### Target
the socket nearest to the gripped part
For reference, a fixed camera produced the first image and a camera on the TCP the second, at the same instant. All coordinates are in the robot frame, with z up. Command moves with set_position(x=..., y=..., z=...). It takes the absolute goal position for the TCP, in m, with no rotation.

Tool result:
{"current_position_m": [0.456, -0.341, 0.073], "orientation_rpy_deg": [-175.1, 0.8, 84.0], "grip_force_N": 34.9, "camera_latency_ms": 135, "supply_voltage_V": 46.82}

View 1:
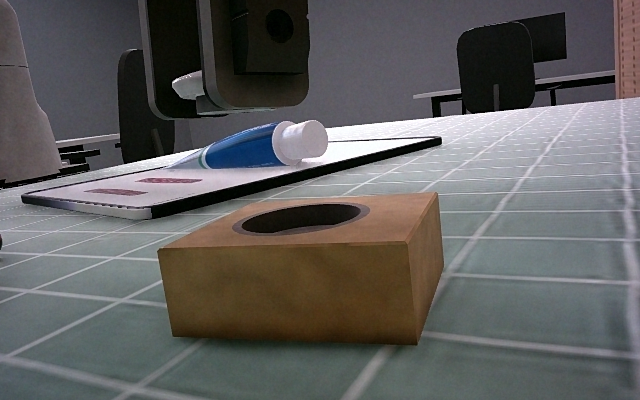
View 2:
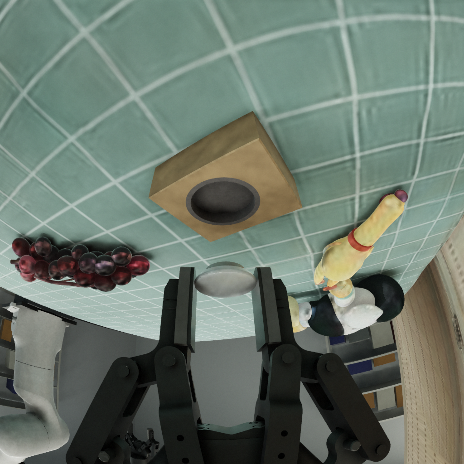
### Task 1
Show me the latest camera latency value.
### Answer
135 ms
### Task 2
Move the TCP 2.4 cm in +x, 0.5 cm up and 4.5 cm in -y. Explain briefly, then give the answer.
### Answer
Now at [0.456, -0.341, 0.073]
Move by [0.024, -0.045, 0.005]
x: 0.456 + 0.024 = 0.480
y: -0.341 - 0.045 = -0.386
z: 0.073 + 0.005 = 0.078
=> set_position(x=0.480, y=-0.386, z=0.078)
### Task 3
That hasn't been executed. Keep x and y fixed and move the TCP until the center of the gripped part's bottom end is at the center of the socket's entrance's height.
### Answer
set_position(x=0.456, y=-0.341, z=0.043)
